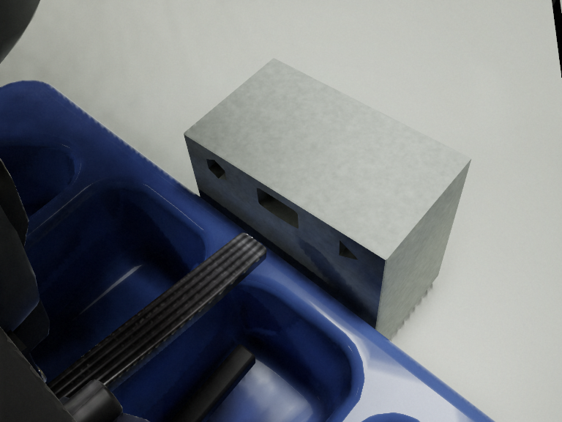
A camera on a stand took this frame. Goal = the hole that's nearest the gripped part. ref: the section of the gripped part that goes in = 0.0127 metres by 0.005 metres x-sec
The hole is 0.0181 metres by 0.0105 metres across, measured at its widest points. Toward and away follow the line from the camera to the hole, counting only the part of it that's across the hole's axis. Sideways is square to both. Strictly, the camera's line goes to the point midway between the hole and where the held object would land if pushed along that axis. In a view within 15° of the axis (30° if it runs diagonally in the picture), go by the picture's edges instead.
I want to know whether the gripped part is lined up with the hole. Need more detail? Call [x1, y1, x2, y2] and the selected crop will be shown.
[140, 160, 350, 370]
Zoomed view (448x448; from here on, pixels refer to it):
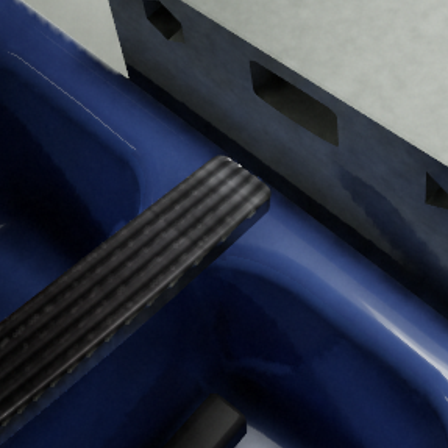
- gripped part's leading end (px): (246, 179)
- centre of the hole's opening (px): (293, 103)
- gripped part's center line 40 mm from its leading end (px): (50, 339)
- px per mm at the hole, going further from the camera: 2.7
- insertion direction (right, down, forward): [0.64, -0.64, 0.43]
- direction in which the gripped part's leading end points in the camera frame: [0.66, -0.53, 0.53]
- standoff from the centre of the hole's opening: 15.0 mm
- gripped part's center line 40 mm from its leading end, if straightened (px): (62, 365)
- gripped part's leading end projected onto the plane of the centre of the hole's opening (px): (308, 117)
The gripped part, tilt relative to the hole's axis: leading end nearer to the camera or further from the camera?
further
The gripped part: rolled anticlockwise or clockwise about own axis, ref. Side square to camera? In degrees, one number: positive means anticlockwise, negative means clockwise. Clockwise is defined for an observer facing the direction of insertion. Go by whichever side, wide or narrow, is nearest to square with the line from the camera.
28
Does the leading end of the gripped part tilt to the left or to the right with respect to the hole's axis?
right
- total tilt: 9°
